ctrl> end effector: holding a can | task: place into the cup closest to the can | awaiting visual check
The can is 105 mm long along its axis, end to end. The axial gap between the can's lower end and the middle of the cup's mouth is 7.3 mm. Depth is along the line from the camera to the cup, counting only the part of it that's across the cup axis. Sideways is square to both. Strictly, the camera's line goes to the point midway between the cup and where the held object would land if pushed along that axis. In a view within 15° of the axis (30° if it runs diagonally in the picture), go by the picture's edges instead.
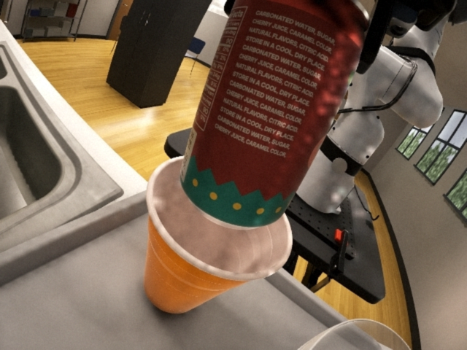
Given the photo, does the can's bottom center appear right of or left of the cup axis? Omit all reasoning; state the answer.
Left
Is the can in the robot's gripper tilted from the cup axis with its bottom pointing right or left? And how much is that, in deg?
9° right
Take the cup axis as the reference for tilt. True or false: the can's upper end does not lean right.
true
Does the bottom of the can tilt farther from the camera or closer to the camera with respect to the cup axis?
Closer
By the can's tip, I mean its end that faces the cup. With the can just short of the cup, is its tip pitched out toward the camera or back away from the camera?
Out toward the camera
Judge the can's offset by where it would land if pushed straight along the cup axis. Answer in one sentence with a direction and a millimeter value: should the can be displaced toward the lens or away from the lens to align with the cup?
It should be displaced 4.4 mm away from the lens.
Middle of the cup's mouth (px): (227, 205)
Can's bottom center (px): (229, 199)
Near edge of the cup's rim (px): (193, 256)
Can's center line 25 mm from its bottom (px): (245, 158)
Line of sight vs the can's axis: 56°
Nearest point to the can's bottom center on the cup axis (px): (233, 196)
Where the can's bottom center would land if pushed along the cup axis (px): (223, 208)
